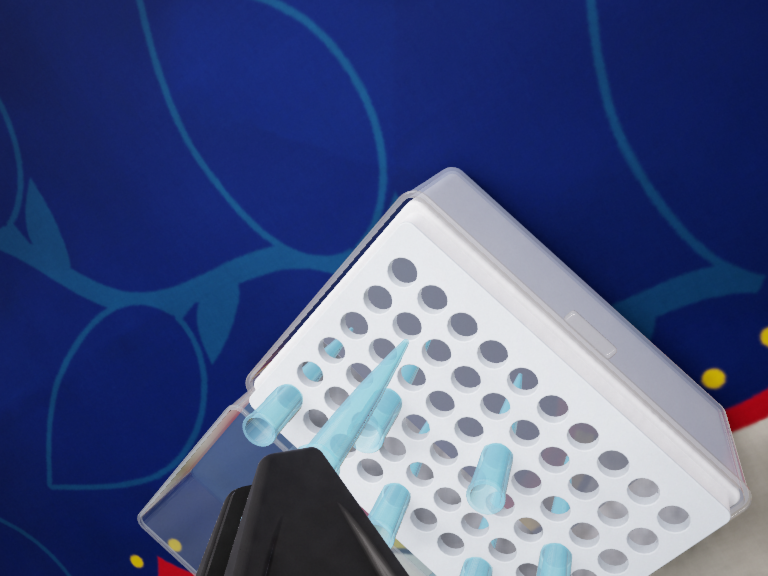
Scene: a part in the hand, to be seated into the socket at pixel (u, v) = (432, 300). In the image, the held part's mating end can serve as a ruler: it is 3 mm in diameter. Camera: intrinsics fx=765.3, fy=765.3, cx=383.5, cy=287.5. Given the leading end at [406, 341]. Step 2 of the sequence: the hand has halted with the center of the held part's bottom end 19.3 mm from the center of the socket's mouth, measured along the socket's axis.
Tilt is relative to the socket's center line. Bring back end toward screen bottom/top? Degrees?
Toward screen top, 3°

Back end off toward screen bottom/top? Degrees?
Toward screen bottom, 3°

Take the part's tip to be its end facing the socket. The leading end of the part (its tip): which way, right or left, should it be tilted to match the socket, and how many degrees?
Left, 2°

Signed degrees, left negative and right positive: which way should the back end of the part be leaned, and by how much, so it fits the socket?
+2°

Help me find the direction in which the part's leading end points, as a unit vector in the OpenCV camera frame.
[0.33, -0.36, 0.88]

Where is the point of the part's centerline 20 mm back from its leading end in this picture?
[378, 380]

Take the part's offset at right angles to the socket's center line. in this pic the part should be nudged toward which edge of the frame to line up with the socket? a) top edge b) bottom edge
a

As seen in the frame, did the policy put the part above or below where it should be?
Below

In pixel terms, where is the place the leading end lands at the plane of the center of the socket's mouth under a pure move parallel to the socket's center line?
[426, 313]

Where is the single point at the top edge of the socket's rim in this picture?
[432, 285]
